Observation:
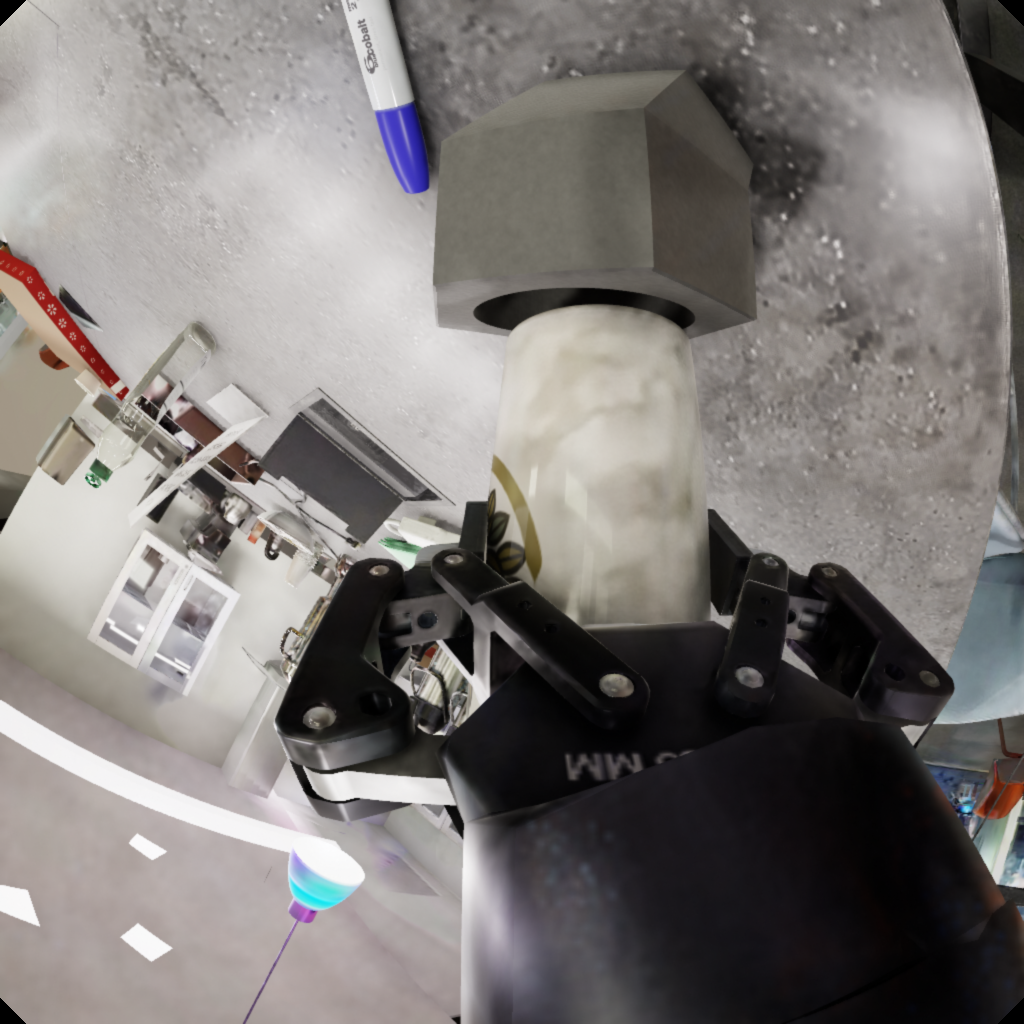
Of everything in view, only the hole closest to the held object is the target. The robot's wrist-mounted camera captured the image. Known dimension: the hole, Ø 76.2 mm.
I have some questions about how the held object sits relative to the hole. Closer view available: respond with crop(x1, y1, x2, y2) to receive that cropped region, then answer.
crop(320, 210, 860, 750)
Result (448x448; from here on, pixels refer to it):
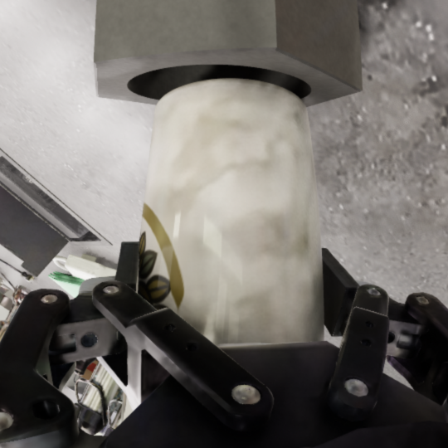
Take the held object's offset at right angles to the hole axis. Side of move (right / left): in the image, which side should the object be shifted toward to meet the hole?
Left
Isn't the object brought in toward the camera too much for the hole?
No
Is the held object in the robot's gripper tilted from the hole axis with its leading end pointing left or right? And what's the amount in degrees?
1 degree left
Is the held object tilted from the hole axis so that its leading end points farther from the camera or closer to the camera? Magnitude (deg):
12 degrees farther
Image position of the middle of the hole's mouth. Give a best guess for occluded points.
(219, 89)
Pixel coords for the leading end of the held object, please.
(230, 108)
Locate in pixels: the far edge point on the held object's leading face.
(229, 132)
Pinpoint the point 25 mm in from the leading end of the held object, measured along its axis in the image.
(231, 163)
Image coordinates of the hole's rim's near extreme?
(217, 64)
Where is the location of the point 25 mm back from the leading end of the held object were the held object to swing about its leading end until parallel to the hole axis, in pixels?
(229, 165)
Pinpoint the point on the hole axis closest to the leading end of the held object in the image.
(219, 105)
